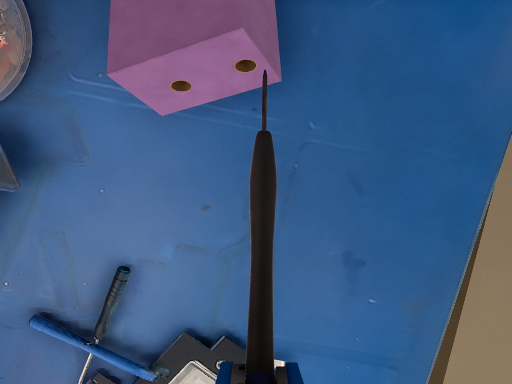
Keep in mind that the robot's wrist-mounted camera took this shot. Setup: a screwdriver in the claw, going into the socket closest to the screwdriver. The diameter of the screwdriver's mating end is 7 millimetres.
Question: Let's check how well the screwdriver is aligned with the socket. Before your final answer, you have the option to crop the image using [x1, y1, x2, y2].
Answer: [200, 40, 330, 170]
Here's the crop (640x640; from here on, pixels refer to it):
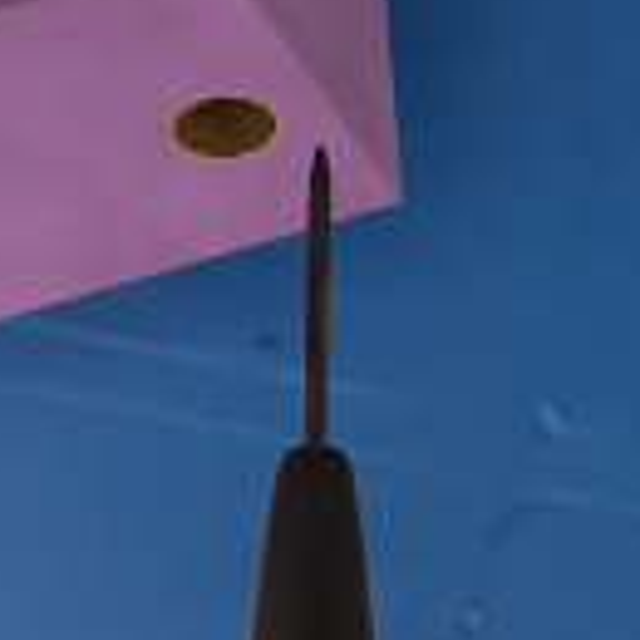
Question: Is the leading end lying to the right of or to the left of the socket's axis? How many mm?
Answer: Right, 7.0 mm
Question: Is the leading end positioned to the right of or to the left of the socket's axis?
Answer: Right
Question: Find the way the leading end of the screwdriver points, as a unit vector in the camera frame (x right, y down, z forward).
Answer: [0.02, -0.94, 0.33]
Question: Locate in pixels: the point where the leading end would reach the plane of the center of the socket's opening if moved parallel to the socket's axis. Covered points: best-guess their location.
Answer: (317, 103)
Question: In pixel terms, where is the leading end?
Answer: (320, 147)
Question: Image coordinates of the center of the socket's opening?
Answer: (224, 128)
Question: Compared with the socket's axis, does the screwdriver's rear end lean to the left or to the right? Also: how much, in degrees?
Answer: Left, 5°
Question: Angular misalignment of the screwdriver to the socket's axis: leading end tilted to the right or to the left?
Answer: Right
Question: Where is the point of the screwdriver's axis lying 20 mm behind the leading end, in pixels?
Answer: (316, 391)
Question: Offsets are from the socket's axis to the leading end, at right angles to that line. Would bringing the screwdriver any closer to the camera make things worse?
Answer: Yes
